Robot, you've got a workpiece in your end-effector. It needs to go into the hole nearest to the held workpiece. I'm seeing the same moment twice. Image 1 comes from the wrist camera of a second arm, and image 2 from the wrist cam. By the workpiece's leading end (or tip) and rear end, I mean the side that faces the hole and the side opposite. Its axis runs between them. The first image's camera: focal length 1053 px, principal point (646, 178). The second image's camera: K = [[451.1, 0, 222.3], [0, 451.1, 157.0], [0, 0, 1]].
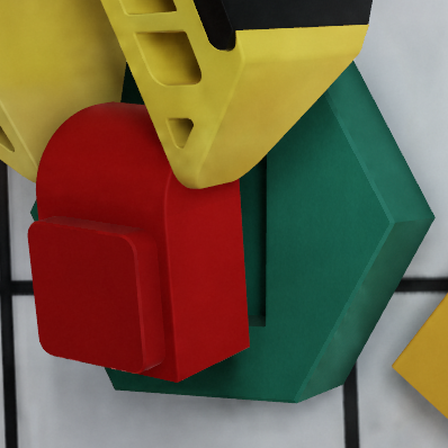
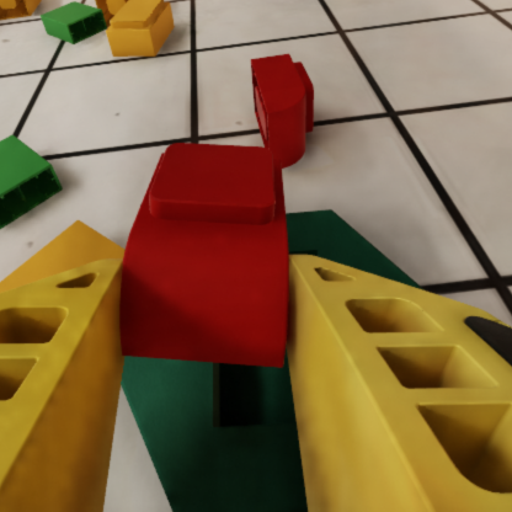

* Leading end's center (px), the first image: (180, 224)
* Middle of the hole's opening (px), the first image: (202, 217)
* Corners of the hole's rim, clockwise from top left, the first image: (141, 110), (266, 110), (265, 327), (140, 320)
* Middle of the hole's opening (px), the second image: (273, 325)
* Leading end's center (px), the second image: (211, 274)
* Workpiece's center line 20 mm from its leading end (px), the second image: (212, 204)
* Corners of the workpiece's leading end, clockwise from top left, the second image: (164, 211), (275, 218), (283, 367), (118, 355)
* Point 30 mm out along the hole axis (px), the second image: (267, 256)
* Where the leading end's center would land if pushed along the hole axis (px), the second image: (223, 329)
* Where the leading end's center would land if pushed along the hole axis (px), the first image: (254, 217)
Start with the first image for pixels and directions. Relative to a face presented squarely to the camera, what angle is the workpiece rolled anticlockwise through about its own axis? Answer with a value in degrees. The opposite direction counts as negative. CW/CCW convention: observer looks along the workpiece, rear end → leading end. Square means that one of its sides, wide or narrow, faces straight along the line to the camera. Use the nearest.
-20
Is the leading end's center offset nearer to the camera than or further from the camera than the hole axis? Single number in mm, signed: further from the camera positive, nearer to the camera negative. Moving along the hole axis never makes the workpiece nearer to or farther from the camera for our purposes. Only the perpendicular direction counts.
-13.5
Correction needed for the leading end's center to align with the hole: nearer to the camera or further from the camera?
Further
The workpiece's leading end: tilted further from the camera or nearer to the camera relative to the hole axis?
Nearer
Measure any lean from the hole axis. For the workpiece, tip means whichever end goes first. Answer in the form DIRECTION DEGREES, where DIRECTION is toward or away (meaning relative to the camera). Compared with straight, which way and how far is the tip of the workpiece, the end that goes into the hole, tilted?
toward 9
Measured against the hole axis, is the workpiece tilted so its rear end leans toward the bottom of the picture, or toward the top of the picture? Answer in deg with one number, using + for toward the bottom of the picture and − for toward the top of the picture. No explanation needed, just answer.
10
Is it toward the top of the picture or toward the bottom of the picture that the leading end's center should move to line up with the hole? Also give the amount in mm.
Up, 1.1 mm
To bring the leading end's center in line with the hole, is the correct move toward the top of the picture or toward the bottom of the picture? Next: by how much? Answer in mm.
Up, 1.1 mm
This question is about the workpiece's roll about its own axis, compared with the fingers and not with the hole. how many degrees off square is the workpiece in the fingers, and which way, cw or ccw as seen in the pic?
6° cw
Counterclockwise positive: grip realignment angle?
+6°
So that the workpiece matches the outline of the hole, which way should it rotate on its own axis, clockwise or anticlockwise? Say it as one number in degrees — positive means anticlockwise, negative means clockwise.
4
